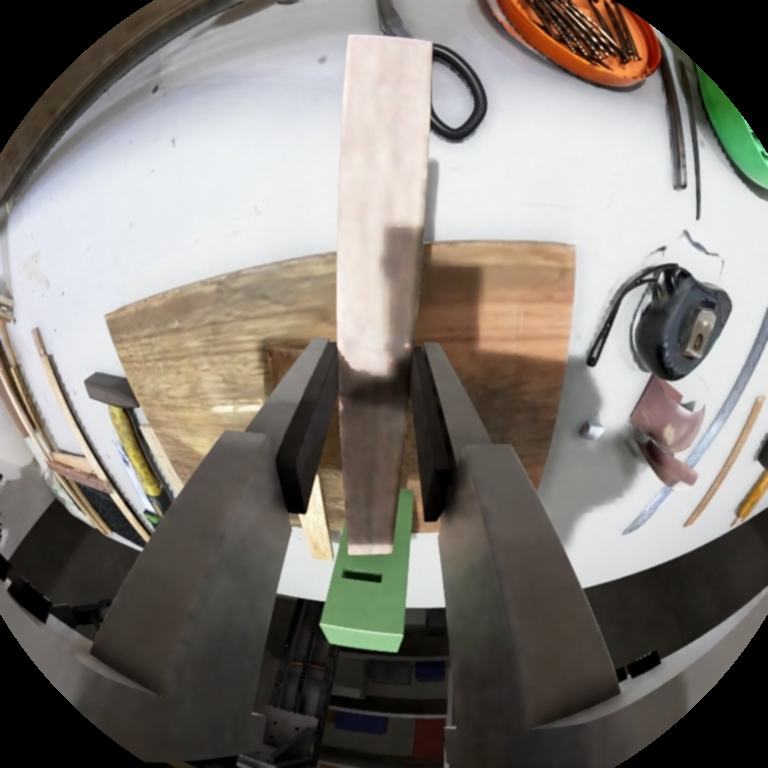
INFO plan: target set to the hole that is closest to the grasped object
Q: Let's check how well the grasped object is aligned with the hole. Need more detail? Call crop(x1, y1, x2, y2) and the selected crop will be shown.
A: crop(240, 440, 430, 630)
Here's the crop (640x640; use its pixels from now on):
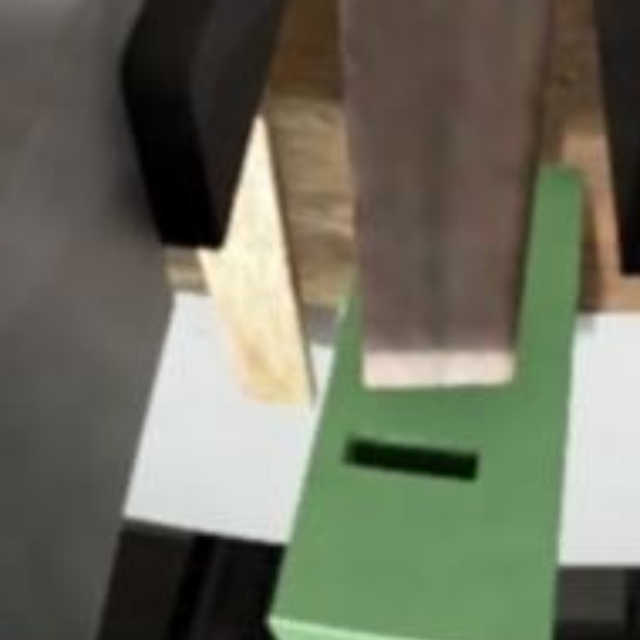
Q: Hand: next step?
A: Twist the grasped object 11.4° clockwise, as seen from its back end. Move the grasped object 4.2 mm left and 1.8 mm to the near side. Then slide it straight in.
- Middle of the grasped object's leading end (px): (438, 369)
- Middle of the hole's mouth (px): (411, 455)
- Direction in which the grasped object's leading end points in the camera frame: [-0.04, 0.88, 0.48]
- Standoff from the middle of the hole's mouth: 24.4 mm
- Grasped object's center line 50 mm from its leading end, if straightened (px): (438, 119)
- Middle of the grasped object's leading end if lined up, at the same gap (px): (406, 381)
